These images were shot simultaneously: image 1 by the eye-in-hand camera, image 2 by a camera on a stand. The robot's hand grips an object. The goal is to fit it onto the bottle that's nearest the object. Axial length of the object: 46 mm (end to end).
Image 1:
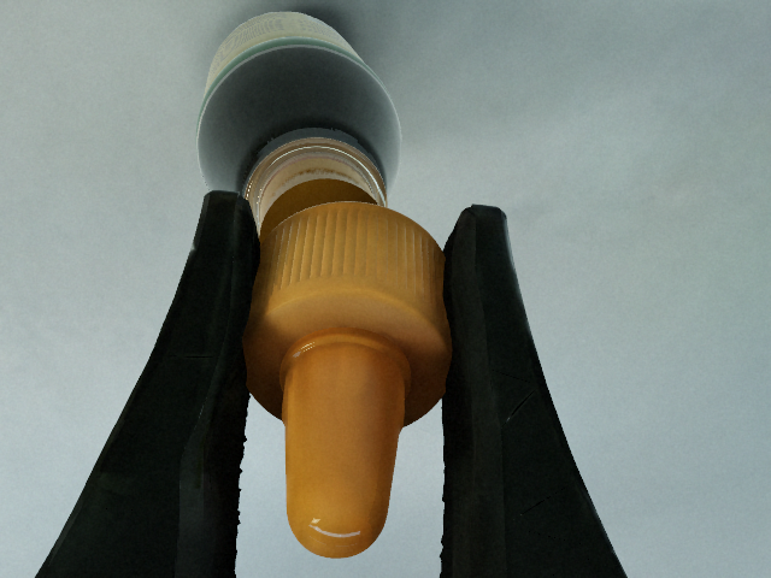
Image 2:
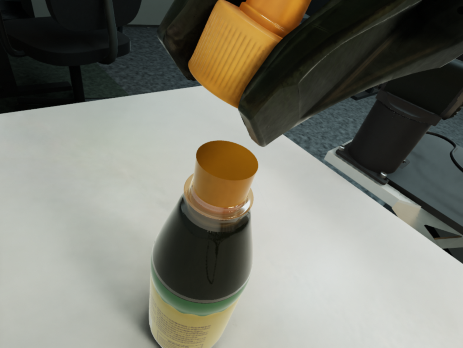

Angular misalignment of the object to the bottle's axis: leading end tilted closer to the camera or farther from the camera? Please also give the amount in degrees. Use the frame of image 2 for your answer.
closer, 6°

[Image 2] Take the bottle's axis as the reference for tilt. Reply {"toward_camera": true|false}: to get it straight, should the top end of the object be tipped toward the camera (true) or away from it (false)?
{"toward_camera": true}

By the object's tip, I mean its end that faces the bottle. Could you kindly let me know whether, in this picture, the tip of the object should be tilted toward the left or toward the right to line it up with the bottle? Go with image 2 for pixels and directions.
The tip should be tilted toward the right.

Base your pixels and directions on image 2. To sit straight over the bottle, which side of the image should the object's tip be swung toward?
Right

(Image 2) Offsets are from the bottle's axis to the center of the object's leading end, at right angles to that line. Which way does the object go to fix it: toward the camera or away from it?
Away from the camera, 3 mm.

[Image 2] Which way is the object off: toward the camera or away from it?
Toward the camera, 3 mm.

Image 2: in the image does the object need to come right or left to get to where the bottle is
right
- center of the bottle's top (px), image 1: [324, 241]
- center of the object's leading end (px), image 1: [351, 282]
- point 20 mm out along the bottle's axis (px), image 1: [336, 284]
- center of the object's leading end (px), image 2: [232, 87]
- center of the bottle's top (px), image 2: [227, 158]
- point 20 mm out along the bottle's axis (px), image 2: [238, 114]
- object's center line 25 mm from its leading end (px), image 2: [276, 7]
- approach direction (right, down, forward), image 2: [-0.21, 0.74, 0.63]
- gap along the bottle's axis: 30 mm
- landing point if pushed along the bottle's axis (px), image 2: [216, 161]
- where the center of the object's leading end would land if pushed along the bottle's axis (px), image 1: [331, 216]

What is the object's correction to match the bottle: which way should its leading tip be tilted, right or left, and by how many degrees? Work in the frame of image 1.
Left, 12 degrees

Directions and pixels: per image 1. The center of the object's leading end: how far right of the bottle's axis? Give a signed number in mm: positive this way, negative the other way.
3

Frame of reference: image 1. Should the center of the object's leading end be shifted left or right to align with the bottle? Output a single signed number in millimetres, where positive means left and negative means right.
3
